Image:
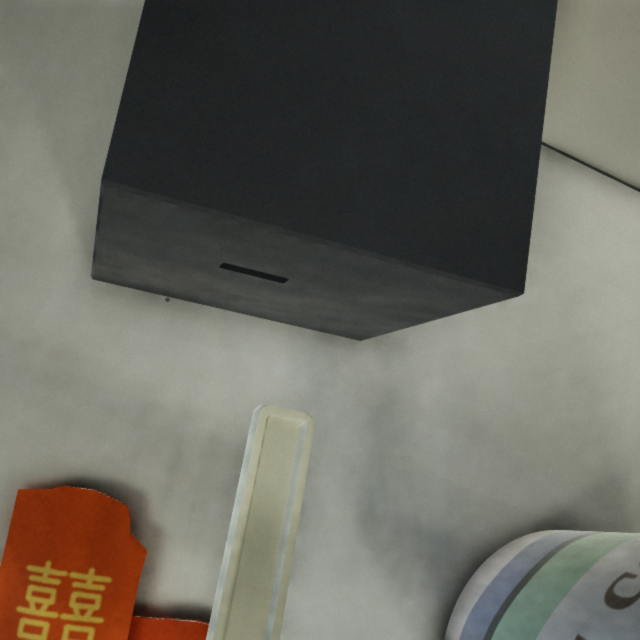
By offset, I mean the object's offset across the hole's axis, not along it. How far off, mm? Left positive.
-9 mm
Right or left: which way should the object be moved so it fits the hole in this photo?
left
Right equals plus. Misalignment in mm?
9 mm
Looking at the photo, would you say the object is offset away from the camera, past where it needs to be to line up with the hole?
No
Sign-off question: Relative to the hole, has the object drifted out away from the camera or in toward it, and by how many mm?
In toward the camera, 6 mm
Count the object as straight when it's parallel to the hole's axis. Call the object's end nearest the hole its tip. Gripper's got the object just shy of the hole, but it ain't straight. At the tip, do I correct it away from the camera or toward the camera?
Toward
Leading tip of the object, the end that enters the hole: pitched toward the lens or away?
Away
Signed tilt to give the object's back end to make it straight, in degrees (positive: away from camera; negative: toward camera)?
+3°
